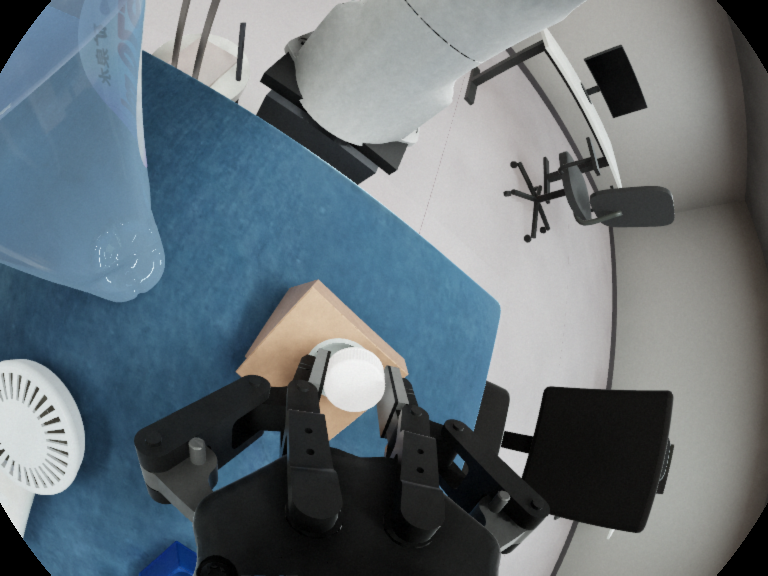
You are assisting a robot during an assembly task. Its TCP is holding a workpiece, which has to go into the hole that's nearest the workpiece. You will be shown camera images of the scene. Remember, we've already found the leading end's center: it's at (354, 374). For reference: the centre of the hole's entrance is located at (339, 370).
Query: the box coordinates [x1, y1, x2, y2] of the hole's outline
[310, 342, 370, 396]

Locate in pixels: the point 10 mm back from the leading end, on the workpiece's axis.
(354, 382)

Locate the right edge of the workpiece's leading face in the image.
(383, 377)

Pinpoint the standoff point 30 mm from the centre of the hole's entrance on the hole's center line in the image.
(335, 396)

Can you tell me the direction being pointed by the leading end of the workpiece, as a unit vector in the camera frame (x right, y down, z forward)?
[-0.08, -0.19, 0.98]

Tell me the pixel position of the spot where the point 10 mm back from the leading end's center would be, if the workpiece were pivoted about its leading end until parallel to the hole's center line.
(353, 383)

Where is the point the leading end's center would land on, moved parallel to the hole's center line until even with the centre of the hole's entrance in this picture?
(355, 358)

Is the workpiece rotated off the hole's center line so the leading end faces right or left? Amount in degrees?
1° left

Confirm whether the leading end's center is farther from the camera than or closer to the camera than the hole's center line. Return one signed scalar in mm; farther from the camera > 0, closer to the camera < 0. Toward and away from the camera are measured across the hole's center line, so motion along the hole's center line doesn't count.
-9.7

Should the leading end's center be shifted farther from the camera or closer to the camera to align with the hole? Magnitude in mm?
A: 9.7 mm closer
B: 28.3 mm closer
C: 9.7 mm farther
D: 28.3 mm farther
C

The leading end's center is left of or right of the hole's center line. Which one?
right
